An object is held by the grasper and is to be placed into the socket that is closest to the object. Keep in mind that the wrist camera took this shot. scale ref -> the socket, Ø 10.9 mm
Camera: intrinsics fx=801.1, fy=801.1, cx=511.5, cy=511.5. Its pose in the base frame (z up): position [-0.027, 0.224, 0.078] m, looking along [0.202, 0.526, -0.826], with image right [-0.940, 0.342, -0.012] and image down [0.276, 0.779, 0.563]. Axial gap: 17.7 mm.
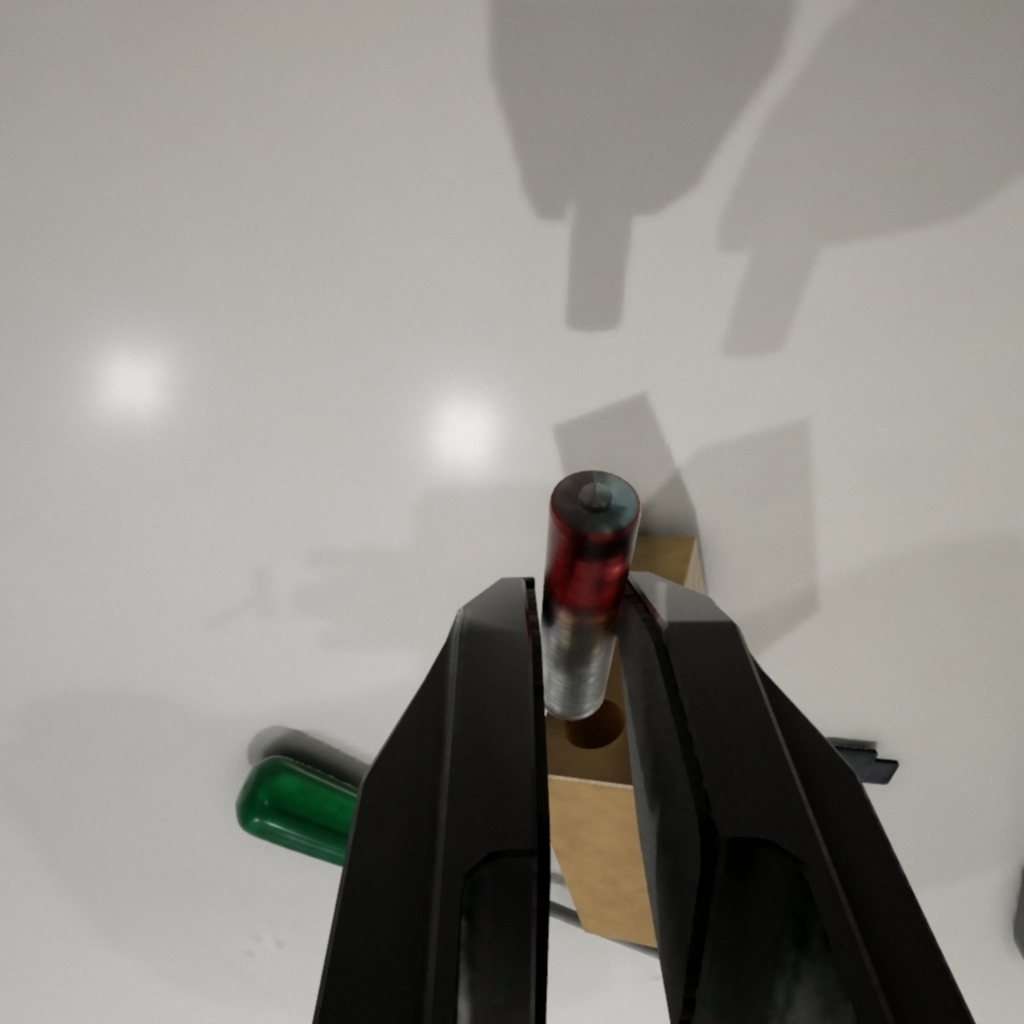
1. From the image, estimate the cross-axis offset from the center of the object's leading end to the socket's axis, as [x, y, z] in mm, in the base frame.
[-0.8, 0.1, -8.6]
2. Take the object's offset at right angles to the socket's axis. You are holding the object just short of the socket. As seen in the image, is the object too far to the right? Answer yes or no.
No
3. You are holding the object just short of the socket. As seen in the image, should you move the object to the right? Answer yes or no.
Yes
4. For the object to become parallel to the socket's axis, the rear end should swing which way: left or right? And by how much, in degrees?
12 degrees left
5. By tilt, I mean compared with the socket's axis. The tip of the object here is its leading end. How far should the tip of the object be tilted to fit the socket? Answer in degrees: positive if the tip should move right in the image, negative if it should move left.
+12°
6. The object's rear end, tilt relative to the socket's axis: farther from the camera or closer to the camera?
Closer
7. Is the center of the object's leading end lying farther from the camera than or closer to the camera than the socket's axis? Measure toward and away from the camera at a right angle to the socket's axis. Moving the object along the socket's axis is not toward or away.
Closer
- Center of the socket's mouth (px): [593, 723]
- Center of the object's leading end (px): [570, 691]
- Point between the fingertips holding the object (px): [578, 596]
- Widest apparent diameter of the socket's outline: 63 px
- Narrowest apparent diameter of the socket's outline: 49 px
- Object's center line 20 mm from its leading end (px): [579, 618]
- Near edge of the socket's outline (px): [601, 747]
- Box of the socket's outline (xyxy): [563, 698, 625, 749]
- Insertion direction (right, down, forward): [0.25, 0.80, 0.54]
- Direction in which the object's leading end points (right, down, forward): [-0.01, 0.66, 0.75]
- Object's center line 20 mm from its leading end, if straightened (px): [540, 593]
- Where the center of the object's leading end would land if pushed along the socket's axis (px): [592, 765]
